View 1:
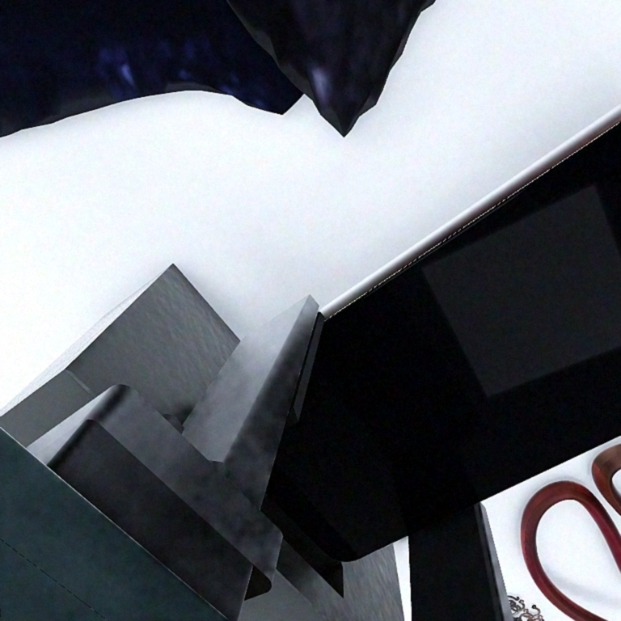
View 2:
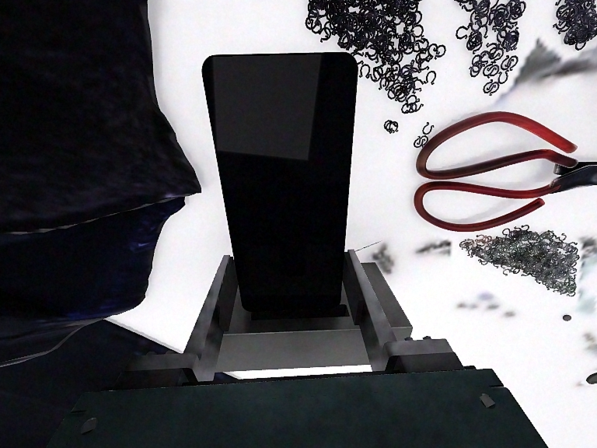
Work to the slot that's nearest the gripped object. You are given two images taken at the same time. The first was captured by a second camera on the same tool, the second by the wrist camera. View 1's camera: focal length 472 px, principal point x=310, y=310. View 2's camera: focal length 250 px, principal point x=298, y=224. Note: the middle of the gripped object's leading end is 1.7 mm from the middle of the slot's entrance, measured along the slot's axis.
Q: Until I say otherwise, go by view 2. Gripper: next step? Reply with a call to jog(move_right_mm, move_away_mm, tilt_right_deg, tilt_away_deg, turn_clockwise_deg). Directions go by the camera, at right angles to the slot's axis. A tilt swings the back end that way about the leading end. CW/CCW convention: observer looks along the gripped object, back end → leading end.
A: jog(5.6, -5.5, 2, 2, -1)
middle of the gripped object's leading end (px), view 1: x=270, y=483
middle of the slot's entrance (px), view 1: x=274, y=510
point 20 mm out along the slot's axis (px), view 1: x=327, y=482
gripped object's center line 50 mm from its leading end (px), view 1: x=405, y=406
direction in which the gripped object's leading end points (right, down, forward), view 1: [-0.79, 0.54, 0.30]
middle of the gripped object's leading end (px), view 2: x=291, y=304
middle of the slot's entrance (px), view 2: x=299, y=312
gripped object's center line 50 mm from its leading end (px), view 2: x=289, y=250
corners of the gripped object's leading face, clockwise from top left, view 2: x=249, y=301, x=334, y=297, x=336, y=308, x=246, y=312
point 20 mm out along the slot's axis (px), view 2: x=299, y=291
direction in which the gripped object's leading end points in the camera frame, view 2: [0.02, 0.89, 0.46]
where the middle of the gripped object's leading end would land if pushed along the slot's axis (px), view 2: x=291, y=306
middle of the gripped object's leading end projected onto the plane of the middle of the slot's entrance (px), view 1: x=266, y=485
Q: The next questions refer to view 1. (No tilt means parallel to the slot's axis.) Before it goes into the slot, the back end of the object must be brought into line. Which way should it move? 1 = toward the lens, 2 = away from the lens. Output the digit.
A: 2
